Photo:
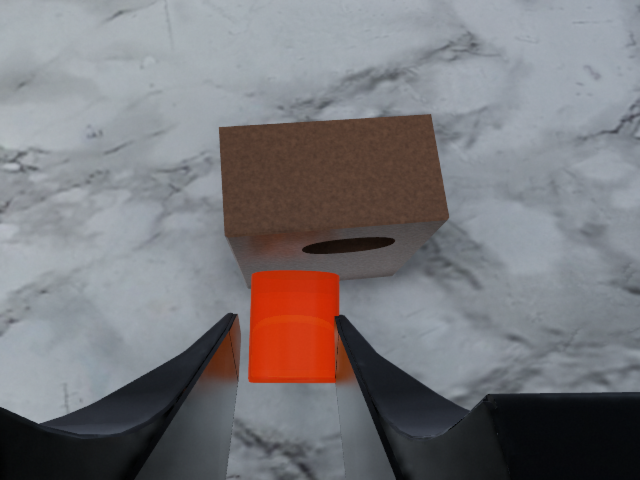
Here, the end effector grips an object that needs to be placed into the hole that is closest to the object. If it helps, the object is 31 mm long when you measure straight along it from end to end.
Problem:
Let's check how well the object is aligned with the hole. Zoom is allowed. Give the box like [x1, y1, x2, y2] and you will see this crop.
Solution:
[170, 150, 500, 480]
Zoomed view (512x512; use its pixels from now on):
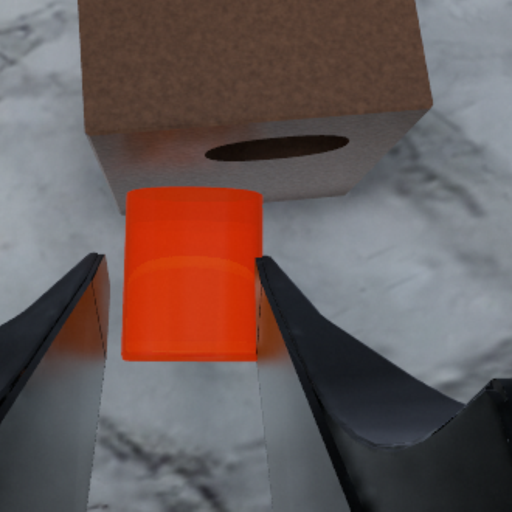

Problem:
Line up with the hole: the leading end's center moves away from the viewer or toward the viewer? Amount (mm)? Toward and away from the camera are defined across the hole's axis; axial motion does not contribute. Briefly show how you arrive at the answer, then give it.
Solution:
Leading end at x=195, y=194, hole at x=277, y=148
Gap along the axis ≈ 6.5 mm
Pushed straight in, it lands at x=192, y=161
Its miss has a component of 3.9 px away from the viewer
Scale that way ≈ 1.26 px/mm
Offset = 3.9 / 1.26 = 3.1 mm
Final answer: 3.1 mm toward

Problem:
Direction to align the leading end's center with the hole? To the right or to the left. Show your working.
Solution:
Leading end at x=195, y=194, hole at x=277, y=148
Gap along the axis ≈ 6.5 mm
Pushed straight in, it lands at x=192, y=161
Its miss has a component of 86.0 px to the left
Scale that way ≈ 5.19 px/mm
Offset = 86.0 / 5.19 = 16.6 mm
Final answer: right
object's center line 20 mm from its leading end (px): x=193, y=300
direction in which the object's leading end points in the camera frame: [0.01, -0.96, 0.27]
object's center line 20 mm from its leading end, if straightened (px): x=204, y=299
